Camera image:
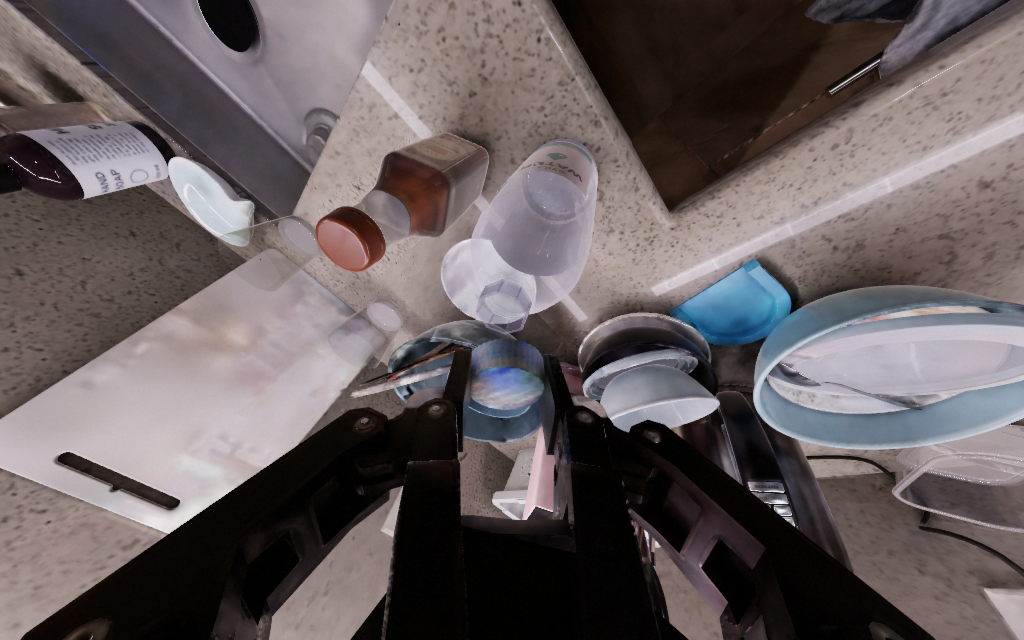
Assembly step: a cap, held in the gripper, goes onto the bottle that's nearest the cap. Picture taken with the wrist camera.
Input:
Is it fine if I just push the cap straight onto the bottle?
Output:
Not yet. Swing the cap's rear end 14 degrees left, pivoting on its leading end. Shift the cap 11 mm left and 2 mm closer to the camera. Then slide it straight on.

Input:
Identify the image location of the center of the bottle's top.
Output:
x=501, y=313

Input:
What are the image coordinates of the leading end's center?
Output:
x=506, y=363

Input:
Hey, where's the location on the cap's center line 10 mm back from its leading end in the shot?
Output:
x=505, y=382

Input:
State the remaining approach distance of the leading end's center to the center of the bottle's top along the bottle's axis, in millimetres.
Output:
27 mm

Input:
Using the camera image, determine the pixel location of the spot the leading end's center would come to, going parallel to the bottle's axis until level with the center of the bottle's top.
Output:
x=519, y=324
